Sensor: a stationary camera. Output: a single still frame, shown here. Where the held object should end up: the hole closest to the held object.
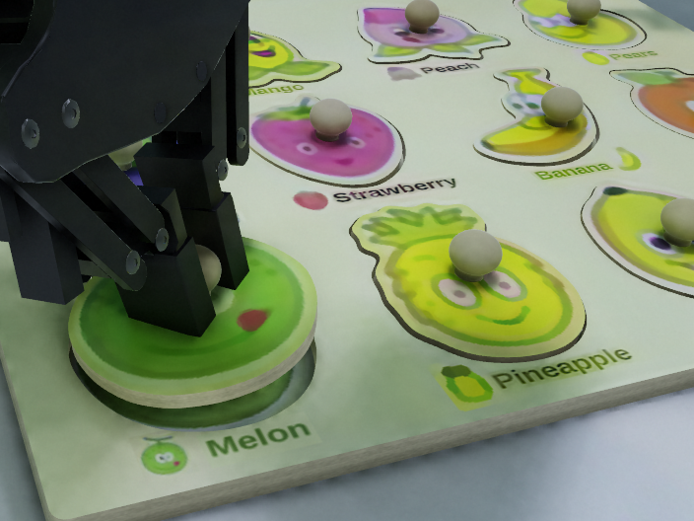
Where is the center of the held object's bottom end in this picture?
(182, 302)

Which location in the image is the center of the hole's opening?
(183, 326)

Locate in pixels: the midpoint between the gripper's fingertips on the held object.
(192, 297)

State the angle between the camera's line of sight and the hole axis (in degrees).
49°

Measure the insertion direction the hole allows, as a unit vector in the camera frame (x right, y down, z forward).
[-0.07, 0.80, 0.60]

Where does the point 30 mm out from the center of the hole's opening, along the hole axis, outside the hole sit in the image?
(192, 218)

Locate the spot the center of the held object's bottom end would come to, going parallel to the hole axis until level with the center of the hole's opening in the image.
(180, 324)

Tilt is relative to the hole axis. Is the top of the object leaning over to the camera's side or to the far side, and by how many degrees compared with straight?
To the camera's side, 2 degrees.

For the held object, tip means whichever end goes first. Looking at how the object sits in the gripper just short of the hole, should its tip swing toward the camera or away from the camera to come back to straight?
Its tip should swing 2° toward the camera.

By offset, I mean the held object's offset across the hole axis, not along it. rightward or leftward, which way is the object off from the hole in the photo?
leftward

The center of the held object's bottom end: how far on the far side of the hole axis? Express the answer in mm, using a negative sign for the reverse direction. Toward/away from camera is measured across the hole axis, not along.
+0.4
